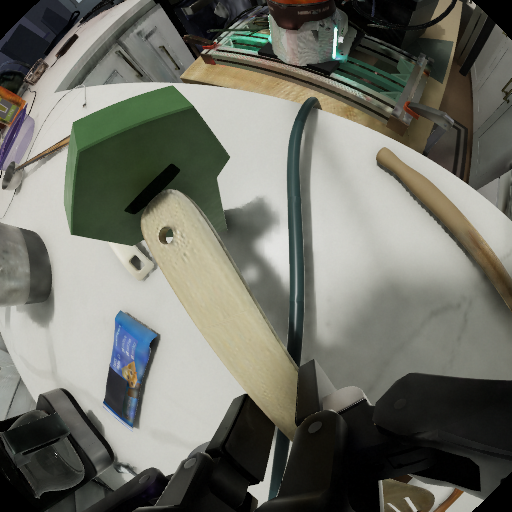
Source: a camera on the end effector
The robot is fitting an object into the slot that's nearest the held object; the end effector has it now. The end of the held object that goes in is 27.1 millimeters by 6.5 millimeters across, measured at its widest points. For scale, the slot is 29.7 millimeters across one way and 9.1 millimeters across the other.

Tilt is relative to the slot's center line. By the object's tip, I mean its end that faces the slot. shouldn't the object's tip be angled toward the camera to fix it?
no
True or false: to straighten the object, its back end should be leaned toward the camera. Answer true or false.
true
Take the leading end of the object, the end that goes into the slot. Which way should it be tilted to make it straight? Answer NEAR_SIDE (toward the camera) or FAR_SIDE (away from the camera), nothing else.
FAR_SIDE
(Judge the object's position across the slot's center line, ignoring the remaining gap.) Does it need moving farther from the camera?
No.
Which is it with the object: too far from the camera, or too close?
Too far from the camera, 4 mm.
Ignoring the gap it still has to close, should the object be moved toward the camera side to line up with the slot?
Yes
